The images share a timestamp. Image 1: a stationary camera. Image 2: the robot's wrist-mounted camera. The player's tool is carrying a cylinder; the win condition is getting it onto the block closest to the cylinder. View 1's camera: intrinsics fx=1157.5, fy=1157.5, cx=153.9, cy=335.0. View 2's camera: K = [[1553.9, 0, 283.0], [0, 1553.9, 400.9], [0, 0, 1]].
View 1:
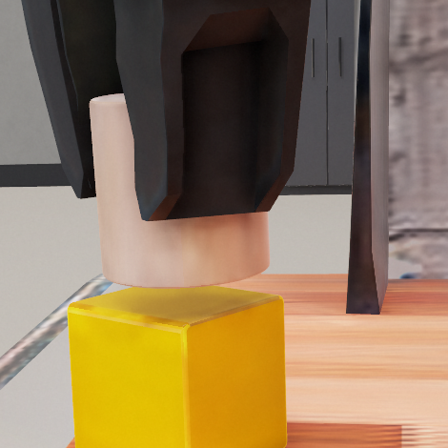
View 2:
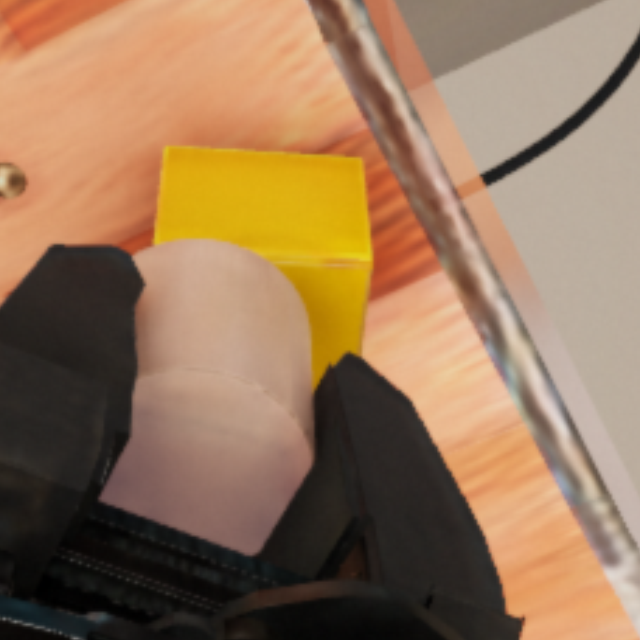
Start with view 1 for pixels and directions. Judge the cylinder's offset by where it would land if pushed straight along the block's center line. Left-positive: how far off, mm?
-2.1 mm
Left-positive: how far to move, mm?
2.1 mm
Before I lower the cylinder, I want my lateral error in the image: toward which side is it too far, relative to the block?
The right.
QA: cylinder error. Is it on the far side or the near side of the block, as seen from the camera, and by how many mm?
Near side, 9.2 mm
